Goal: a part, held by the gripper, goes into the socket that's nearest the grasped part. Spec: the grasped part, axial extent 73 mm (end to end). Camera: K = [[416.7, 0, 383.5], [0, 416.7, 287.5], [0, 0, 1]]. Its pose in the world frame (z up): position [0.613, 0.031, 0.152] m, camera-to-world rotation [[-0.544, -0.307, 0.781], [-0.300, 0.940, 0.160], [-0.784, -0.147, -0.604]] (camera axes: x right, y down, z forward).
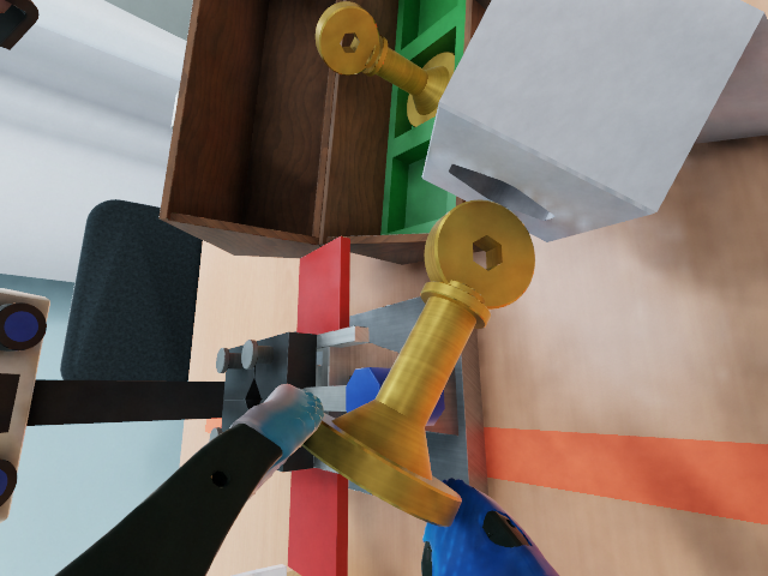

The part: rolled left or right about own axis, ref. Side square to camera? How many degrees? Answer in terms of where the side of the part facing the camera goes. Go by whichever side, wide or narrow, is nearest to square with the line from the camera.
Right, 19°
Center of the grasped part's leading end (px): (501, 213)
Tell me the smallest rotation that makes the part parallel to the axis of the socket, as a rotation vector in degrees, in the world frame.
[-12, 3, -11]
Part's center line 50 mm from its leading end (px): (415, 381)
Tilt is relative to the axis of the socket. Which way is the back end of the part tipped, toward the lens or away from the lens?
Toward the lens
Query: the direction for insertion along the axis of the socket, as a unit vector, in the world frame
[0.00, -0.98, -0.22]
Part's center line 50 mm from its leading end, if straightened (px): (414, 378)
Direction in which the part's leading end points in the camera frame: [0.48, -0.84, 0.26]
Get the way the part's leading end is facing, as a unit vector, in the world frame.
[0.20, -0.89, -0.41]
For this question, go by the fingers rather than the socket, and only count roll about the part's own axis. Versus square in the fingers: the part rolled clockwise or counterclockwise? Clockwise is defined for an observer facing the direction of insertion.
Counterclockwise
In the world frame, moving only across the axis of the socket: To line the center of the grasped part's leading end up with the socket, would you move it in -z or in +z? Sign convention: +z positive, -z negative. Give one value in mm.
2
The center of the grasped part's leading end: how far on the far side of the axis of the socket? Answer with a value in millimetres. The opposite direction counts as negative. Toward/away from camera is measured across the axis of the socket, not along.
1
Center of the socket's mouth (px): (499, 193)
